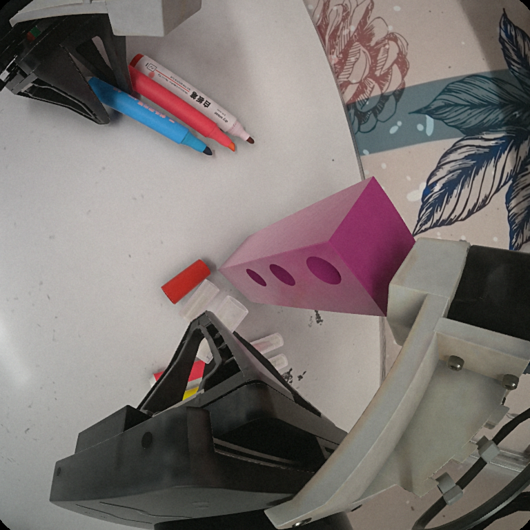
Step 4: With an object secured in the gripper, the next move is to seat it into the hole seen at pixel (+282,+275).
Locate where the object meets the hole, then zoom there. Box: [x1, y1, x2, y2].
[160, 190, 340, 370]
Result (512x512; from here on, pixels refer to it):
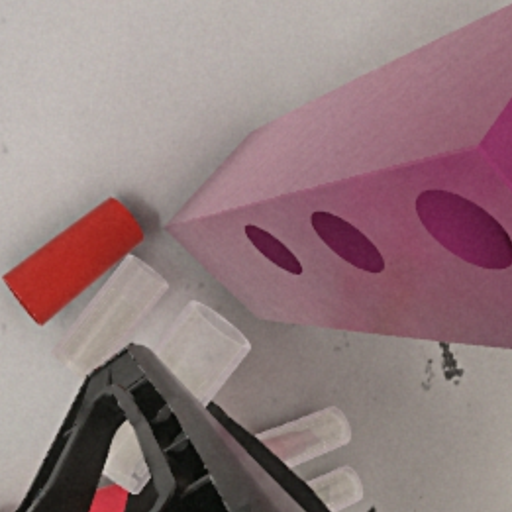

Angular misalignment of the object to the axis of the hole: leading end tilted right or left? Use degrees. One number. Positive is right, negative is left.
-2

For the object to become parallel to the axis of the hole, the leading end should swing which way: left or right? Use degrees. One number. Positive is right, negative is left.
2

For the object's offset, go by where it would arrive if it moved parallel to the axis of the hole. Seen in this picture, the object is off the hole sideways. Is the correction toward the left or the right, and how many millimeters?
Toward the right, 9 mm

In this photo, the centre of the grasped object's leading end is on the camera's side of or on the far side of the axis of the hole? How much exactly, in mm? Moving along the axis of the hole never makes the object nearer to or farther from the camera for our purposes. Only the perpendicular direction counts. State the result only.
Far side, 17 mm
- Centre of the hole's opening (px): (347, 242)
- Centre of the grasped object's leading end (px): (220, 324)
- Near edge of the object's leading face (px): (224, 318)
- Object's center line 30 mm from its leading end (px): (125, 445)
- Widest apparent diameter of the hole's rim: 90 px
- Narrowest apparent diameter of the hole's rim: 33 px
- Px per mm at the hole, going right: 5.5
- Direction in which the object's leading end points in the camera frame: [0.58, -0.73, 0.36]
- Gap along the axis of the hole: 23 mm
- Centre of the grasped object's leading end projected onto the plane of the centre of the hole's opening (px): (292, 238)
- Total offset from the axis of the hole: 20 mm
